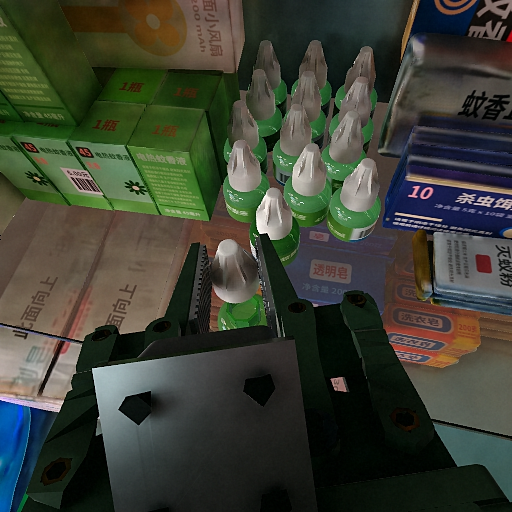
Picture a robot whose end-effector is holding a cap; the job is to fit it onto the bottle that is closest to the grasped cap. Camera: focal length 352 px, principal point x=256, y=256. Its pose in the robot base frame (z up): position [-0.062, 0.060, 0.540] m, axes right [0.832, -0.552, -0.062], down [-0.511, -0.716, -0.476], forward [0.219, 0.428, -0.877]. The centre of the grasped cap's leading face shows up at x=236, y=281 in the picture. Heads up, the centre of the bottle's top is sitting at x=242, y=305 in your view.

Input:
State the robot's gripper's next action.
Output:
Move the cap 5.0 mm nearer to the camera. Then slide it straight on.
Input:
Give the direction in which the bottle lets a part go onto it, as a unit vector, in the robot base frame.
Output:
[0.00, 0.00, -1.00]
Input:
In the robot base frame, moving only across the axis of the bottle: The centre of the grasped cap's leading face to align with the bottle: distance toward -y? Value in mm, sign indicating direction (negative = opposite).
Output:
4.7
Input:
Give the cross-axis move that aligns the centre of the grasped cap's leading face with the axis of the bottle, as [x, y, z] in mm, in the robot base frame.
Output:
[-1.9, -4.7, 0.0]
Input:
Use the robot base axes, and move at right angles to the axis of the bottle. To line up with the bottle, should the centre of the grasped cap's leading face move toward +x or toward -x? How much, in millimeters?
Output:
-x, 1.9 mm
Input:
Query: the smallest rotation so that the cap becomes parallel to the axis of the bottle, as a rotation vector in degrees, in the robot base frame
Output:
[-1, 0, 0]
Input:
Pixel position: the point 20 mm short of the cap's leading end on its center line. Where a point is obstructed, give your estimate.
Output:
x=232, y=265
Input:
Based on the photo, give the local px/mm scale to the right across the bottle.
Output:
1.6
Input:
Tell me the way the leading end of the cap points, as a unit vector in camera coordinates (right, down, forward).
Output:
[0.05, 0.47, 0.88]
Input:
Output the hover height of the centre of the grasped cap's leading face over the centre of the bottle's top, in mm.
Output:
26.9 mm
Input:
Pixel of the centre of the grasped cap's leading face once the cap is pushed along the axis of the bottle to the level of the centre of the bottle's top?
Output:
x=241, y=298
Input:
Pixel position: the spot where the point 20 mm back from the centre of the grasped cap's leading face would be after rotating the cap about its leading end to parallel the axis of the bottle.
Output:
x=232, y=265
